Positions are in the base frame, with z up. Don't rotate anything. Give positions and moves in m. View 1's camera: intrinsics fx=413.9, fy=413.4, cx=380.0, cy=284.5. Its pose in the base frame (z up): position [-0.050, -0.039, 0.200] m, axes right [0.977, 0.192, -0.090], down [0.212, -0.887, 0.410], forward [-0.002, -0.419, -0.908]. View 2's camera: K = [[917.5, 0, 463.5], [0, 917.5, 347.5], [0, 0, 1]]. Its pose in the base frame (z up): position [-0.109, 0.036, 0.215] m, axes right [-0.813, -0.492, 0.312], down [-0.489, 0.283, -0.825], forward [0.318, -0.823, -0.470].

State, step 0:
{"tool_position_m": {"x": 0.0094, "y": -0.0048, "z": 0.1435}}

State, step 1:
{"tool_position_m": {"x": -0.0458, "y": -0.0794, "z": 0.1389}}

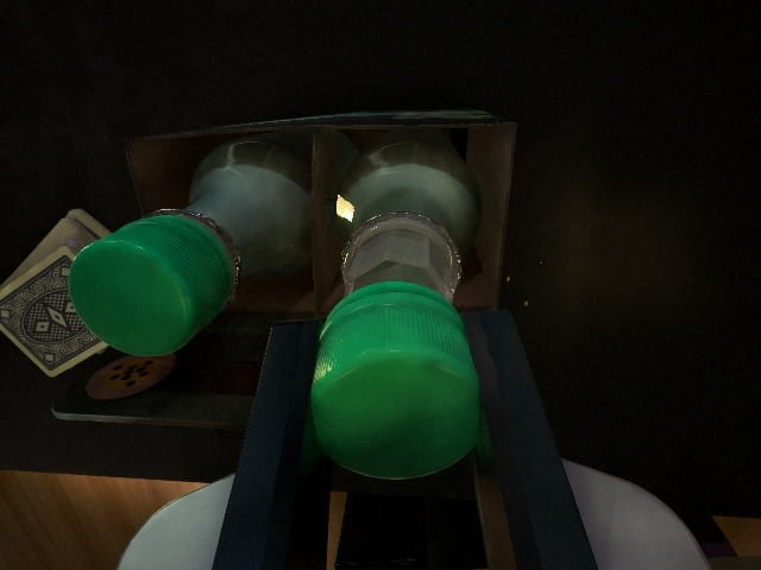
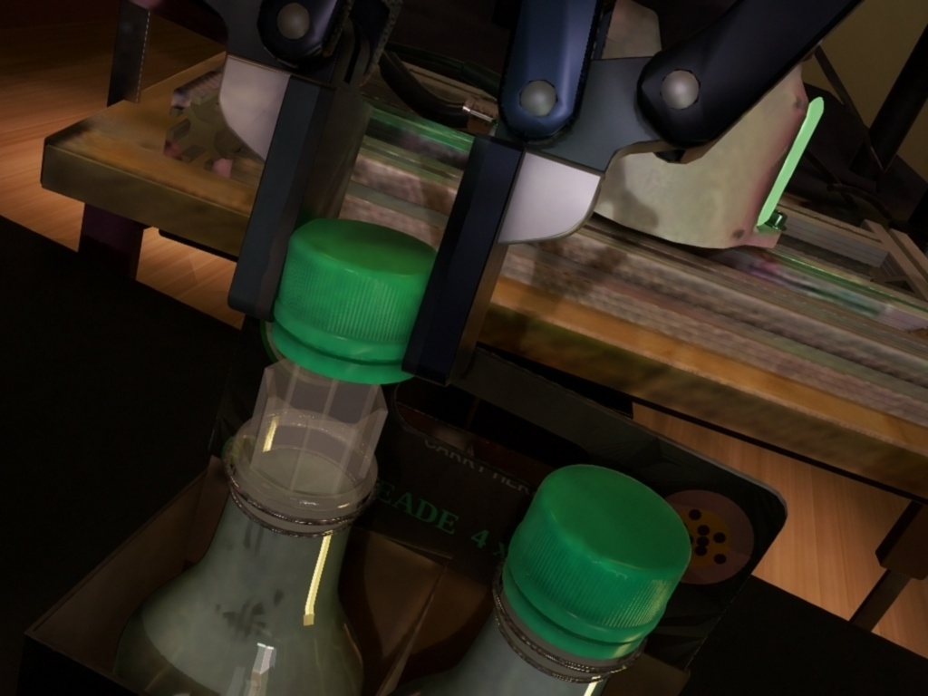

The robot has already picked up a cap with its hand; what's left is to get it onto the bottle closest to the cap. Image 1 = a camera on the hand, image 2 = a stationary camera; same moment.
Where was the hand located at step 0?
{"x": 0.0094, "y": -0.0048, "z": 0.1435}
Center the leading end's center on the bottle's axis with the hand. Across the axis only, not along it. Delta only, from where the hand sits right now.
{"x": -0.0008, "y": 0.0041, "z": 0.0000}
